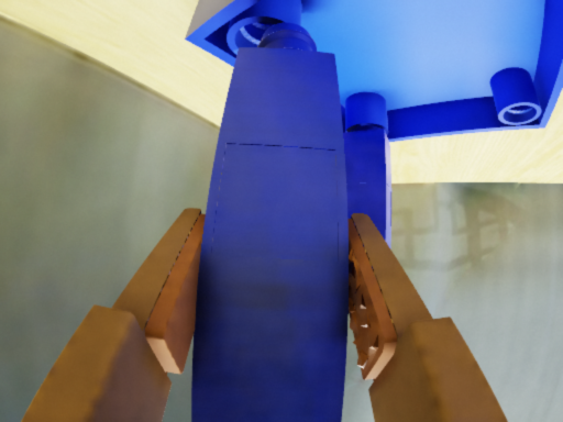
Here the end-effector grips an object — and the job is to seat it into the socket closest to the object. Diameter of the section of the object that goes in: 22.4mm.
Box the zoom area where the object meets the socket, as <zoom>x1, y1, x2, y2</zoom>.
<zoom>120, 0, 460, 340</zoom>
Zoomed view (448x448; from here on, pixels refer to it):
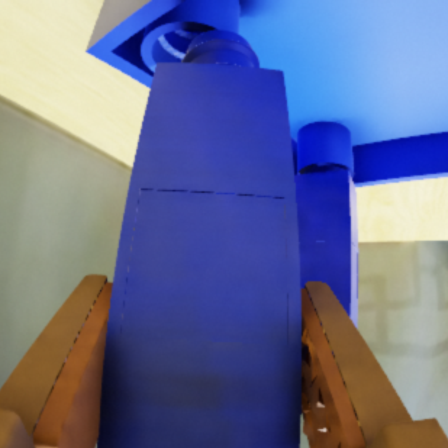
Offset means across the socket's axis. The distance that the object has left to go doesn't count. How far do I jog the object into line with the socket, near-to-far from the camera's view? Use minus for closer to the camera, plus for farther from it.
+6 mm
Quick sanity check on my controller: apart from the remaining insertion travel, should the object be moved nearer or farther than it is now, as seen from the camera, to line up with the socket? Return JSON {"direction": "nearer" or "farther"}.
{"direction": "farther"}
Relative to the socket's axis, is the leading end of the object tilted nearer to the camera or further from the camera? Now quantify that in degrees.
Further, 12.2 deg
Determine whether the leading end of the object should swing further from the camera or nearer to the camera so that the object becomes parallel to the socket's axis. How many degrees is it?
Nearer, 12.2 deg
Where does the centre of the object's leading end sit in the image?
(219, 55)
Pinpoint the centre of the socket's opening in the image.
(188, 55)
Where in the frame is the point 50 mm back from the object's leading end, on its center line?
(211, 185)
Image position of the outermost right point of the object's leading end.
(253, 59)
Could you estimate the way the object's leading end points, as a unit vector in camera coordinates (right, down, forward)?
[0.05, -0.94, 0.33]
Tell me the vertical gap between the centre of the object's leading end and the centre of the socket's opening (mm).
4 mm
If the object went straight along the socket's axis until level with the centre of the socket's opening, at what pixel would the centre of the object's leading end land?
(220, 45)
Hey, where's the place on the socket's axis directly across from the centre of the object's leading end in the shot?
(187, 64)
